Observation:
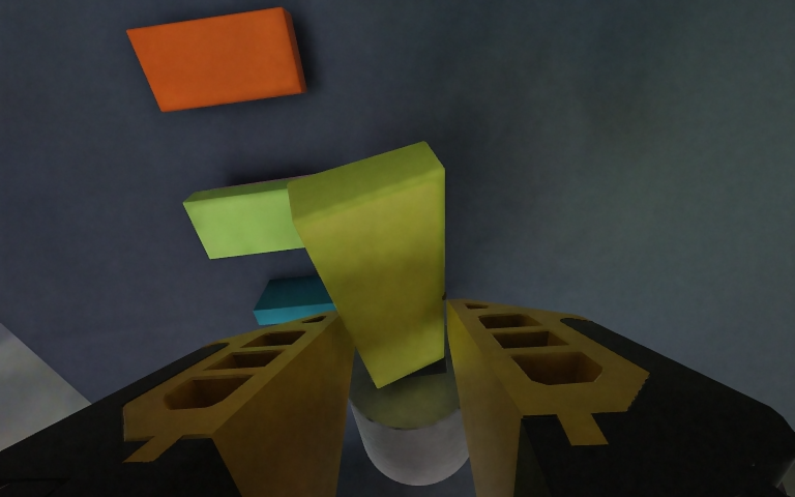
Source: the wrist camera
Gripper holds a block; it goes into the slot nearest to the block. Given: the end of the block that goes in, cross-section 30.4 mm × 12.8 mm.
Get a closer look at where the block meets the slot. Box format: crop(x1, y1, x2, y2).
crop(230, 50, 620, 440)
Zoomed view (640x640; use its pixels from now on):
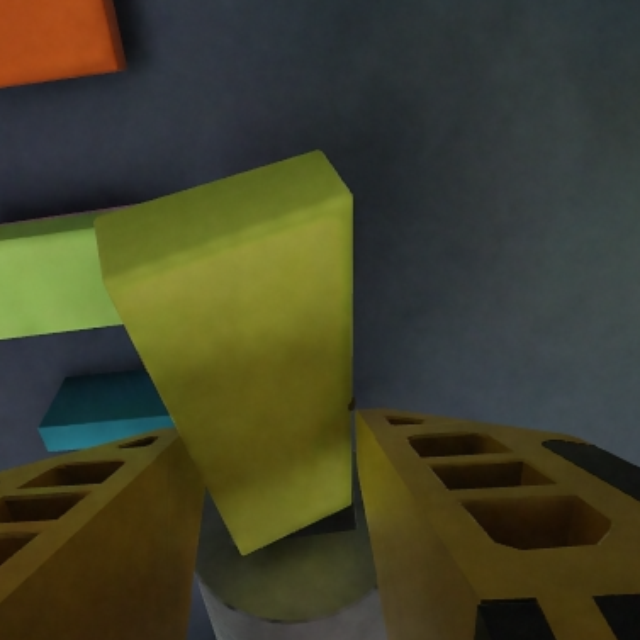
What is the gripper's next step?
Tilt the block's tail end 18.9° away from the camera, pivoting on its leading end. Twist it 18.2° clockwise, as seen from its tail end. Shift the block 4.4 mm away from the camera. Then guide it straight in.
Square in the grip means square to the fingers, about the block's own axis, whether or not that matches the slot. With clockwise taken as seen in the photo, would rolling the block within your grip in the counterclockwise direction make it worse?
Yes
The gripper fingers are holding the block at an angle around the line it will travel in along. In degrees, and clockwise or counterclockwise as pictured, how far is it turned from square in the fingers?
19.7 degrees, counterclockwise
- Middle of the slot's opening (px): (293, 514)
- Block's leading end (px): (290, 508)
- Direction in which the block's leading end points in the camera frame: [0.11, 0.64, 0.76]
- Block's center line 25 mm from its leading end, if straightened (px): (278, 434)
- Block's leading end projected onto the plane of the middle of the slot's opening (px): (294, 528)
